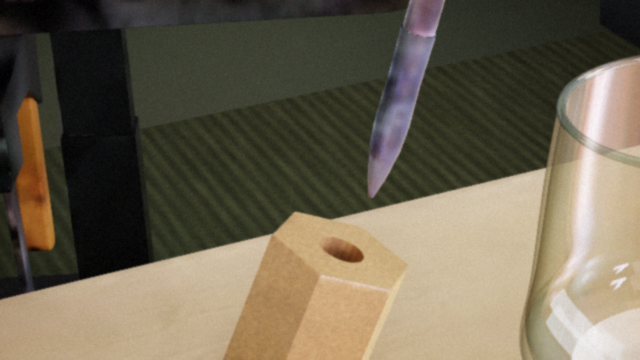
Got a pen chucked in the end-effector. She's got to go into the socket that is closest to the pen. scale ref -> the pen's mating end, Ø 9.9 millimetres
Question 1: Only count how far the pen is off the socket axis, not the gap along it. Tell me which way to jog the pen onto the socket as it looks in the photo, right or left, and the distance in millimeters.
Left, 2 millimeters

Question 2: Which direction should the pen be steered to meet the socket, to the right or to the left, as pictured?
It should be steered to the left.

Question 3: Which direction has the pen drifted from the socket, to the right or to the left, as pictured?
It has drifted to the right.

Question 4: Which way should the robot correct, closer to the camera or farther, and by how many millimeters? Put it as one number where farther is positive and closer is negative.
-6 mm

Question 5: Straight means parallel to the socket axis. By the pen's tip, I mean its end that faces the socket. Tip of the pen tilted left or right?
Right

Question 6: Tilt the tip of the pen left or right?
Left

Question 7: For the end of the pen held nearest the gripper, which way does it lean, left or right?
left
